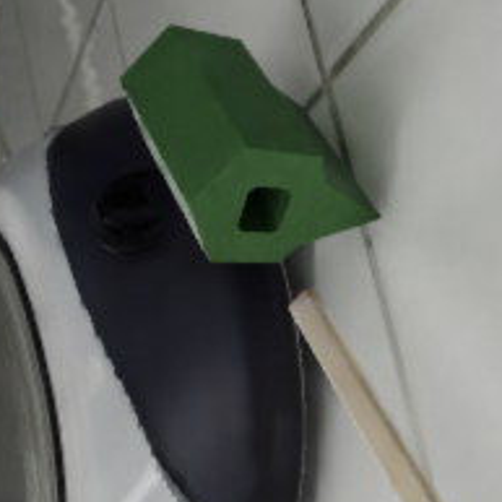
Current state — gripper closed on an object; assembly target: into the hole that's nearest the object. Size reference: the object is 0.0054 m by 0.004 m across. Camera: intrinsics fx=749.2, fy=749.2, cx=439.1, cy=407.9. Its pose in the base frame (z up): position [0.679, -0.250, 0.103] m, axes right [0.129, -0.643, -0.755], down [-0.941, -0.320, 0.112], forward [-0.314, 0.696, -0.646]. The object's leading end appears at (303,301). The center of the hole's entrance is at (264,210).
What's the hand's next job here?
Roll the object 21.7 deg anticlockwise, as seen from its back end. Move the object 2.5 mm to the right. Then push it straight in.

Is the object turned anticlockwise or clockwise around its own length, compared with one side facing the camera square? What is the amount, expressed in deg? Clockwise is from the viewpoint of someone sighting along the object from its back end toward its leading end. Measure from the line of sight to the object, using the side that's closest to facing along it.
Can't tell exactly from this view: probably between 21.0 deg anticlockwise and 51.0 deg anticlockwise. A closer look or another angle would help.

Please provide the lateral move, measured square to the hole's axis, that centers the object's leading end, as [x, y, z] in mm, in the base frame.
[0.5, -0.3, -2.9]

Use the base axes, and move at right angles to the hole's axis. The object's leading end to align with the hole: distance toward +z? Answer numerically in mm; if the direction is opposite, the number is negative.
-2.9

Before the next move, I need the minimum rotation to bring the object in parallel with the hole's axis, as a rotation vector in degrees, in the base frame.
[1, 0, 0]
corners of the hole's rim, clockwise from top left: (250,185), (294,189), (277,233), (235,231)
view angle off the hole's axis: 44.6 deg
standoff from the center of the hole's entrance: 25.5 mm
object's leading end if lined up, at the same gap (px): (318,298)
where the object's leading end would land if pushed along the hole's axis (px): (250,212)
